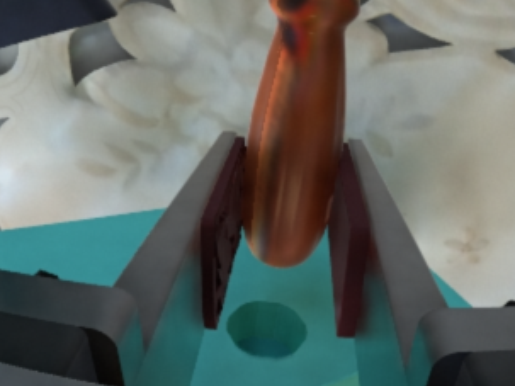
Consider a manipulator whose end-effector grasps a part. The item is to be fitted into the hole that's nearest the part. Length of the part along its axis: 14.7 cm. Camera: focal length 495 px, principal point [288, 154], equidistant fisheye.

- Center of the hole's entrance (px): [266, 328]
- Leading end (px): [279, 254]
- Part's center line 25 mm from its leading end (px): [291, 166]
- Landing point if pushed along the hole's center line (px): [267, 328]
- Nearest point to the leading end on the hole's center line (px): [278, 254]
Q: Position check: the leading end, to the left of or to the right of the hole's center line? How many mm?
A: 0.2 mm right
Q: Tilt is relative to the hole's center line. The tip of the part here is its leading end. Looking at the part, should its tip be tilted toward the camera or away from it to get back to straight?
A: toward
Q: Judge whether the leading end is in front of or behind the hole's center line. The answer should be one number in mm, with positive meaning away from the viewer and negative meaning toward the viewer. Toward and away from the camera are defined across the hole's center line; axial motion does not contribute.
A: 0.0
